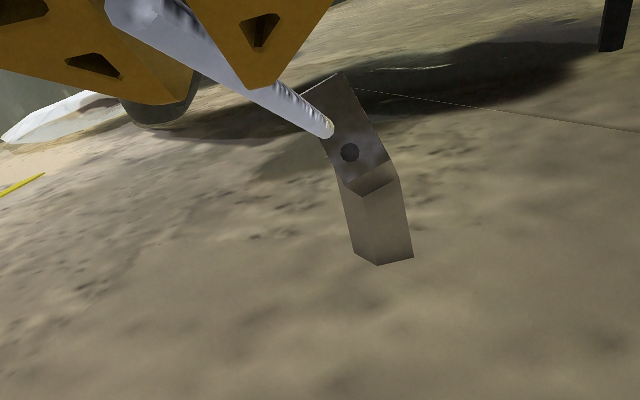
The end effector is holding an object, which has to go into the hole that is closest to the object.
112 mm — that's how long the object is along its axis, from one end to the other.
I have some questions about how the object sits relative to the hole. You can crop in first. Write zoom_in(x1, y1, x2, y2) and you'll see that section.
zoom_in(300, 90, 400, 190)
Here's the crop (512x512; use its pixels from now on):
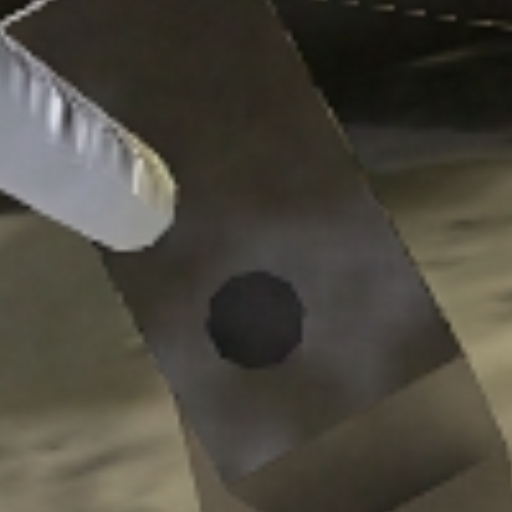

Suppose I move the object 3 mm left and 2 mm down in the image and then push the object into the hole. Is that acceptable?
Not yet. That move goes the wrong way. Swing the object's tail end 5° up in the image, pivoting on its leading end. Move the object 3 mm right and 2 mm down in the image. Then push it straight in.
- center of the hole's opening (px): (255, 320)
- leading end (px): (126, 198)
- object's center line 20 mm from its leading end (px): (58, 153)
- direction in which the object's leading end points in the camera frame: [0.18, -0.01, 0.98]

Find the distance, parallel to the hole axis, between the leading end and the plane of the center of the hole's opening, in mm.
Hard to tell when looking along the axis: about 14 to 35 mm. A side view would settle it.
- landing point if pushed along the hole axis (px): (210, 289)
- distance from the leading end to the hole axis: 4 mm
